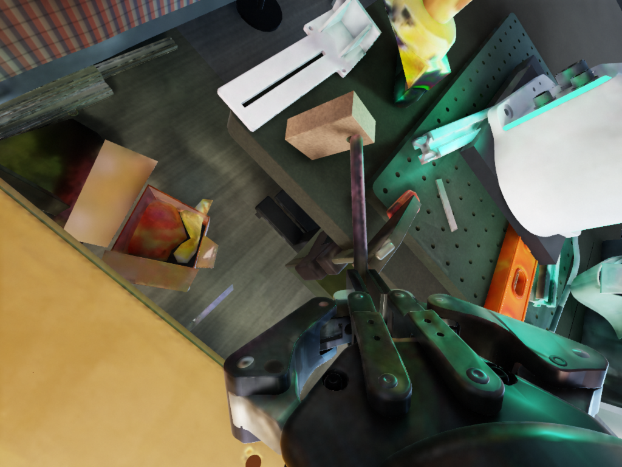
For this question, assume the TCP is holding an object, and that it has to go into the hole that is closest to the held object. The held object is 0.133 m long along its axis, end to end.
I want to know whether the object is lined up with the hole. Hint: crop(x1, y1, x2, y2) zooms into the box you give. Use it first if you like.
crop(310, 80, 410, 180)
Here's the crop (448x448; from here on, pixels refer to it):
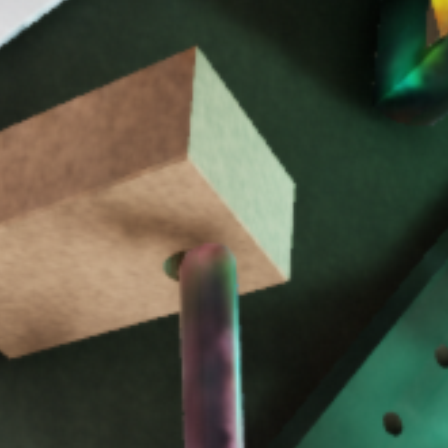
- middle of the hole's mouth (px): (194, 267)
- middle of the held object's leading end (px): (207, 253)
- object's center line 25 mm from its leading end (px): (212, 402)
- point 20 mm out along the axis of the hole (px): (186, 375)
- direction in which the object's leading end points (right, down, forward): [-0.01, -0.99, 0.13]
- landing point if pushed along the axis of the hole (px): (208, 235)
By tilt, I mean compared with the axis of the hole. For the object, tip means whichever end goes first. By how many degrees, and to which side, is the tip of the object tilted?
6° to the left
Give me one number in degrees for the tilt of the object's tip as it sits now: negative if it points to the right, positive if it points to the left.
+6°
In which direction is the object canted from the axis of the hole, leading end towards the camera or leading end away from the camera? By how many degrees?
towards, 5 degrees
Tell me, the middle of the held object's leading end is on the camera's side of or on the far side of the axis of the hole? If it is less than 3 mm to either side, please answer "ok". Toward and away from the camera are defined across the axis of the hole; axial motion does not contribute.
camera's side
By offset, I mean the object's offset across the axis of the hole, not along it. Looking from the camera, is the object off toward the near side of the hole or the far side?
Near side
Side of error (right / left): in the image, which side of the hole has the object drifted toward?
Right
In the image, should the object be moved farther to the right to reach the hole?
No
